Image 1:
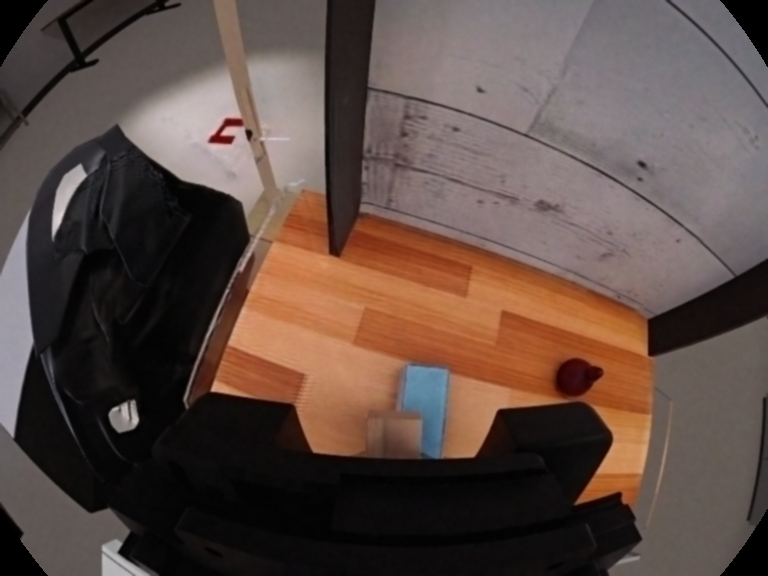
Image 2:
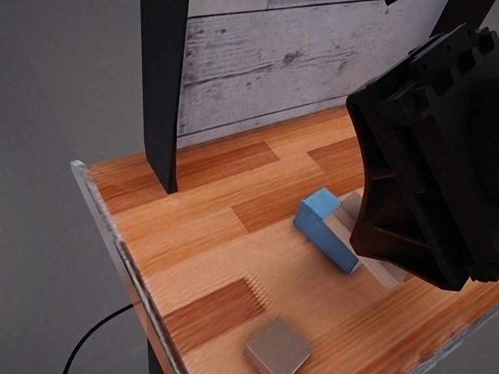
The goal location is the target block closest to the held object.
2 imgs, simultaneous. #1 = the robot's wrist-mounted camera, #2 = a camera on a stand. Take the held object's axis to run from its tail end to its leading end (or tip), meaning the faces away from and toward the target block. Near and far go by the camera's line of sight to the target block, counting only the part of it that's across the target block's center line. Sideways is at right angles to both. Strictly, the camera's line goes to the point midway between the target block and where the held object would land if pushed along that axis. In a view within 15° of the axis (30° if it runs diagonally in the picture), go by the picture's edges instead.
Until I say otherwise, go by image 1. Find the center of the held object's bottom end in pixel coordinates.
(392, 460)

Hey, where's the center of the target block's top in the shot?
(424, 413)

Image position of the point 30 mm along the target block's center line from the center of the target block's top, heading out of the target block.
(437, 415)

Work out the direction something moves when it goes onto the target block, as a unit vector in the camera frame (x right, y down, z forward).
[-0.09, 0.36, 0.93]

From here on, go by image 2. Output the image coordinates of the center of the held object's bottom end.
(365, 242)

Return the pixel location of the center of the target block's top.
(341, 217)

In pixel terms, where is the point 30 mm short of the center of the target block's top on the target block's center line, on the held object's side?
(356, 190)

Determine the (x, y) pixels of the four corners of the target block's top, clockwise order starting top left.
(300, 199), (323, 185), (384, 235), (362, 254)

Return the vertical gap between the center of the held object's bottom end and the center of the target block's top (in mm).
15.0

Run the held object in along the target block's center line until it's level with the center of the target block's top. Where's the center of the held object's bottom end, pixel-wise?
(357, 254)

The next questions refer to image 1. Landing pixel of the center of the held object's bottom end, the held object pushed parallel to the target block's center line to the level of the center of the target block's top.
(389, 456)

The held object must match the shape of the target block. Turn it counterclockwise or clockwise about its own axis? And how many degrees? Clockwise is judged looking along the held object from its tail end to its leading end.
6° clockwise

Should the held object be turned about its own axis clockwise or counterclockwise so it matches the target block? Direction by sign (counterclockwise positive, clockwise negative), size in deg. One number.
-6

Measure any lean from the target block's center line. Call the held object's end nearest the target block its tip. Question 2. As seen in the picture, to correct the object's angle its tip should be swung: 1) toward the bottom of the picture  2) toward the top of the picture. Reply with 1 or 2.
1

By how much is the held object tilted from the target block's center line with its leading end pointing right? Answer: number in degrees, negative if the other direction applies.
8

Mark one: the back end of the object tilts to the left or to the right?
left

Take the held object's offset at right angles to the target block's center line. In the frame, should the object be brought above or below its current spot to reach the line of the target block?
Above

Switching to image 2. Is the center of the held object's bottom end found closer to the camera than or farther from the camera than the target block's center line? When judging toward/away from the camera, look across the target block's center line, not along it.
Closer

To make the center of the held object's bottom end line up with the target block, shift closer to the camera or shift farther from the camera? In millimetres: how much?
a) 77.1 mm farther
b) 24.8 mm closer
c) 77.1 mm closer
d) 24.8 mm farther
d
